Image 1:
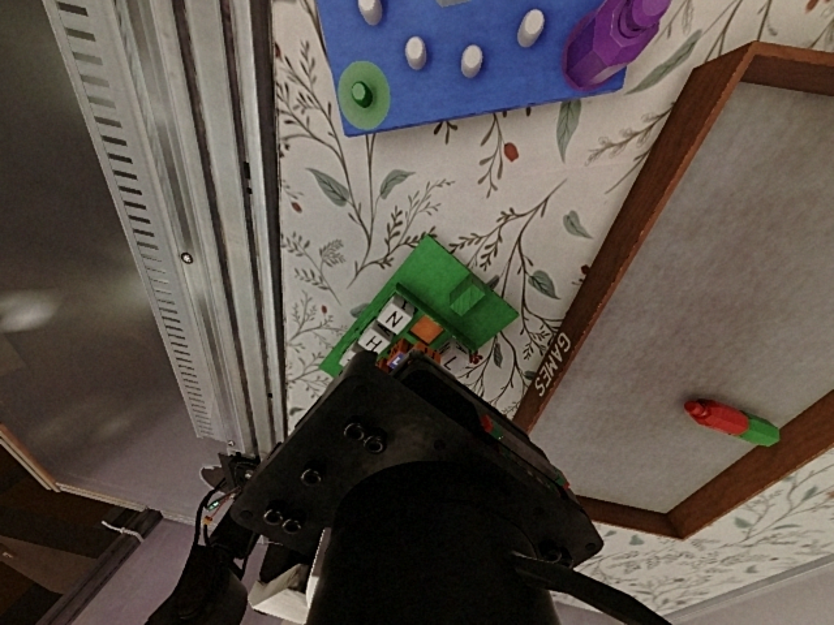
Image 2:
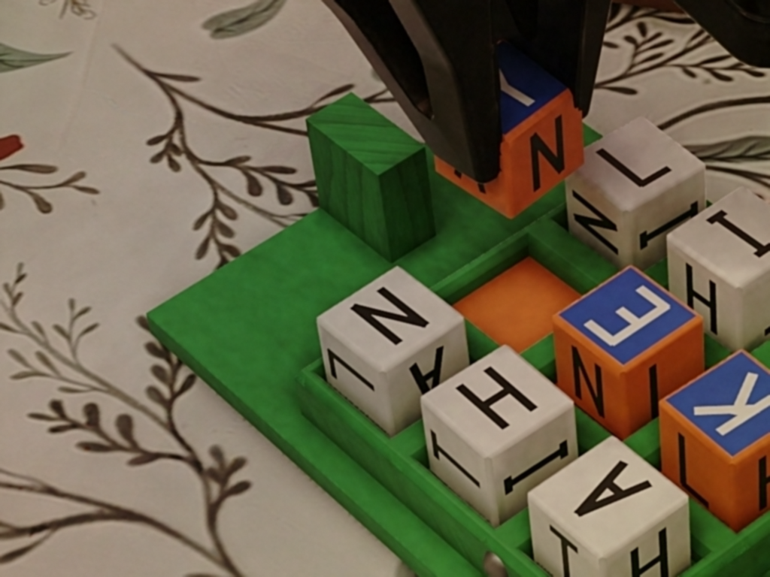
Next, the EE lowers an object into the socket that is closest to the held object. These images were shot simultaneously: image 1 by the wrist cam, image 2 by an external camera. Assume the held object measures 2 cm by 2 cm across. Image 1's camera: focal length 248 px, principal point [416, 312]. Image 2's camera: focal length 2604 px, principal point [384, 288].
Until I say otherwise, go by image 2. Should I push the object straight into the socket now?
No. Roll the object 5.3° clockwise, as seen from its back end. Then push it straight in.
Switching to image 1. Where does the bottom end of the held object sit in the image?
[422, 355]
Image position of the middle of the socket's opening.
[426, 332]
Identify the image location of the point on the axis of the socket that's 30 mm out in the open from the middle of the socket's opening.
[422, 354]
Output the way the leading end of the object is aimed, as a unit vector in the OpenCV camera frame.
[0.15, -0.49, 0.86]
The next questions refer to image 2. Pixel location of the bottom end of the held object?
[510, 168]
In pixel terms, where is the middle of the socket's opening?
[521, 292]
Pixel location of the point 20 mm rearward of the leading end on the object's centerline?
[503, 86]
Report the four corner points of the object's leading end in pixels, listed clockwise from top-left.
[432, 172], [509, 115], [588, 164], [511, 223]
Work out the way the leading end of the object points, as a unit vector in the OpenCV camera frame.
[0.09, 0.69, 0.72]
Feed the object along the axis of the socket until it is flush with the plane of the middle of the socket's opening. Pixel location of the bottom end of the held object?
[522, 293]
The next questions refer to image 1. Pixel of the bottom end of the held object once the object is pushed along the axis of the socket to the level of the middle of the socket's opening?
[426, 332]
